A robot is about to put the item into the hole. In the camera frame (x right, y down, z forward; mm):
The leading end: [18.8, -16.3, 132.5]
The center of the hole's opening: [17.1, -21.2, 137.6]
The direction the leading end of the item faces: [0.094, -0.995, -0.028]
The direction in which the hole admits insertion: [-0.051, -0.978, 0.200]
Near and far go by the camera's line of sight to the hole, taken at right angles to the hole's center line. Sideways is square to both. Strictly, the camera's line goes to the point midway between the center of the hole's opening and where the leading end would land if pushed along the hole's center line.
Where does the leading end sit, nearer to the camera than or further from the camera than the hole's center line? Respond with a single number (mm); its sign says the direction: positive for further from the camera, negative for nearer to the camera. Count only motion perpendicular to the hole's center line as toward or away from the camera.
-3.7
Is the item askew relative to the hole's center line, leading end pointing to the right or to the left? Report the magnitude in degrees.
10 degrees right
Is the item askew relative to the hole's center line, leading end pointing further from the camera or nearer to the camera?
nearer
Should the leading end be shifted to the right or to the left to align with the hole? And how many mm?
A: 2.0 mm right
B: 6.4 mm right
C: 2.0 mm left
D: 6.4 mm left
C
